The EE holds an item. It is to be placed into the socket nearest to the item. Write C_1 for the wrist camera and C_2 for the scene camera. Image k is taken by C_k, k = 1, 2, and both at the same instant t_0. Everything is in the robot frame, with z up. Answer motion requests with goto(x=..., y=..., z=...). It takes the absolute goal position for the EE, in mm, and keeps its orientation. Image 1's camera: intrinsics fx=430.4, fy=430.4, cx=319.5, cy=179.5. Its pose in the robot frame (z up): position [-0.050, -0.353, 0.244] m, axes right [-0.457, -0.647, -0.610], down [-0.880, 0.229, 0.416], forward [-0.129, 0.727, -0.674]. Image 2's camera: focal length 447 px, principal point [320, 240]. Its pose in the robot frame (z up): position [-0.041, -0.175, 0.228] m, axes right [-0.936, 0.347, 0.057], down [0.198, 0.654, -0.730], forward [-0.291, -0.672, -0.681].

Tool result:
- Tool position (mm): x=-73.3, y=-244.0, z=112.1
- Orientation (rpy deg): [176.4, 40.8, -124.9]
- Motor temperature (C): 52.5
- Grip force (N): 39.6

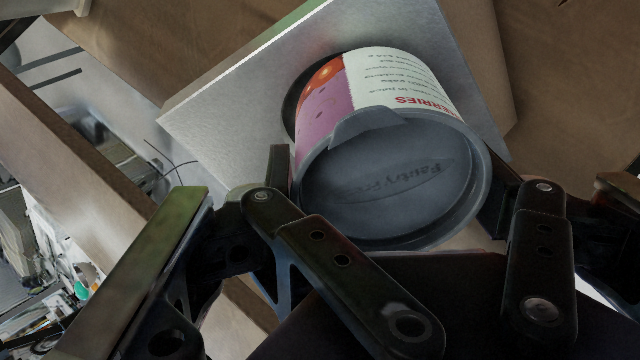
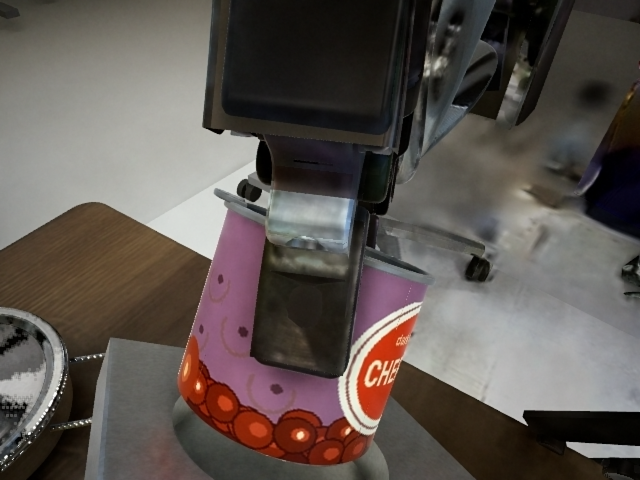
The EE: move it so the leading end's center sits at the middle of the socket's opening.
goto(x=-73.4, y=-234.7, z=111.1)
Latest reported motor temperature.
52.5 C
